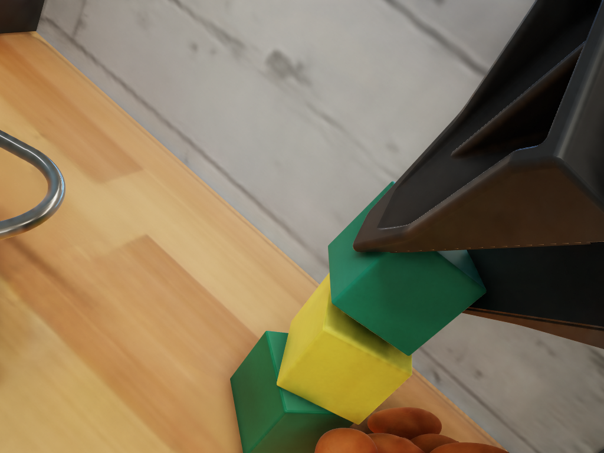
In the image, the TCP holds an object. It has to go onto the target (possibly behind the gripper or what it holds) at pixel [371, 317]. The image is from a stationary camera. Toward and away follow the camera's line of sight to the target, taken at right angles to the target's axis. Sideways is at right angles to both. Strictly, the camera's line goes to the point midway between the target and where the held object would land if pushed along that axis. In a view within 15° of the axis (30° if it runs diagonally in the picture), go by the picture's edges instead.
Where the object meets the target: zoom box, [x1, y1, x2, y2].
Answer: [220, 203, 470, 453]
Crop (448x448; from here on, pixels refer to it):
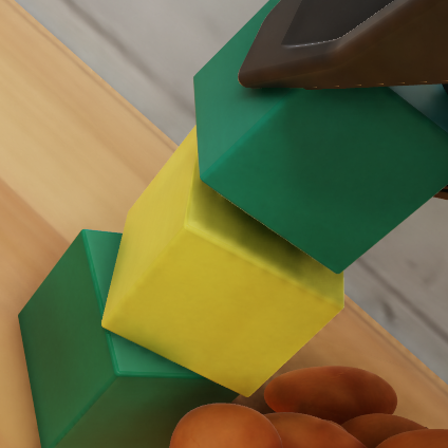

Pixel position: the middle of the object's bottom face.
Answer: [261, 172]

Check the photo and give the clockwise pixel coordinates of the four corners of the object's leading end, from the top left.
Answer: [191, 76], [312, 164], [338, 277], [197, 181]

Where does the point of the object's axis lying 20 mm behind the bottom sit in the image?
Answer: [348, 91]

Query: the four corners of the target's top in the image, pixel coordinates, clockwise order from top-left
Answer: [203, 111], [345, 187], [346, 309], [183, 225]

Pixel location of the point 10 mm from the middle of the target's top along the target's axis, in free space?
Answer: [304, 167]

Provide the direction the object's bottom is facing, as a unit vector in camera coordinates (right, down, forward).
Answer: [-0.64, 0.67, 0.38]

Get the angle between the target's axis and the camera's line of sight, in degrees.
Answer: 54 deg

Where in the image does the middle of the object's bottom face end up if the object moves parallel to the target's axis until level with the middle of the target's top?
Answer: [245, 190]

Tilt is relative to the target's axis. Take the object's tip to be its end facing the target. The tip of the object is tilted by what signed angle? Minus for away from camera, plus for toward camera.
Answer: +12°

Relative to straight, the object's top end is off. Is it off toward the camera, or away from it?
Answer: away

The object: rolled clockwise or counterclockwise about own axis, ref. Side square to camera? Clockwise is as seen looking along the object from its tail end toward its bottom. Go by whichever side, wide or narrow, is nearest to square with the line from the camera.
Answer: Counterclockwise

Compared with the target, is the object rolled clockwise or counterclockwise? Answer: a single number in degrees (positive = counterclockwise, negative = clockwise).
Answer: +4

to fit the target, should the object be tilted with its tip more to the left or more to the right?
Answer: right

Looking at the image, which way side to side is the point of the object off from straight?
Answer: Left

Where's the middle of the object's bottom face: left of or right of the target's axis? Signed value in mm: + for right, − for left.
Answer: -4.8

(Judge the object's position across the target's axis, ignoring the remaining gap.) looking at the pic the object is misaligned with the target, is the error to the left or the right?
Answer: to the left
